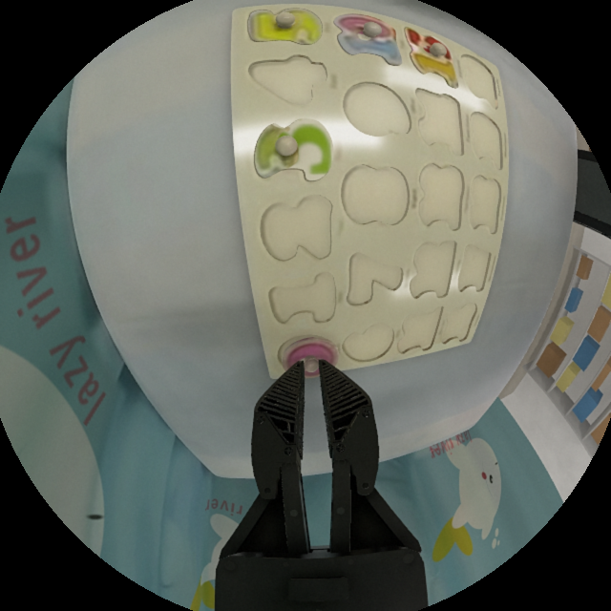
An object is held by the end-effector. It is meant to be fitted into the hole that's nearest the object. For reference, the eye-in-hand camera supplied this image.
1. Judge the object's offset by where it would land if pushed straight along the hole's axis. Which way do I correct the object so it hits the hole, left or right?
left
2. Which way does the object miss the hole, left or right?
right
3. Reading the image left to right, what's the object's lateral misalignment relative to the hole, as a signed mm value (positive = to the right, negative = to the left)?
+3 mm
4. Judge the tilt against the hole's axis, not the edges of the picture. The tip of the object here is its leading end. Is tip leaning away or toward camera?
away
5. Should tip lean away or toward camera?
toward
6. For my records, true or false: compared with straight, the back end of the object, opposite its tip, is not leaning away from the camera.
True
